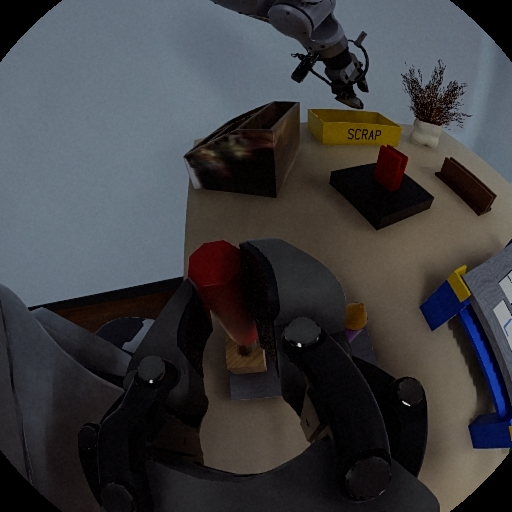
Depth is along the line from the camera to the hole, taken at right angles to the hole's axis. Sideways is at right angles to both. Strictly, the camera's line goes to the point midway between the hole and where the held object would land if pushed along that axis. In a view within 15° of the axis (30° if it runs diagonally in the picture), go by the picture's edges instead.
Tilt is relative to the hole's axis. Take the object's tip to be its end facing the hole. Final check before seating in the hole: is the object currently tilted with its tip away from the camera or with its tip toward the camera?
It is tilted with its tip 3° away from the camera.
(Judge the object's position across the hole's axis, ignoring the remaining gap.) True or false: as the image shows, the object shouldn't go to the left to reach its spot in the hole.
False
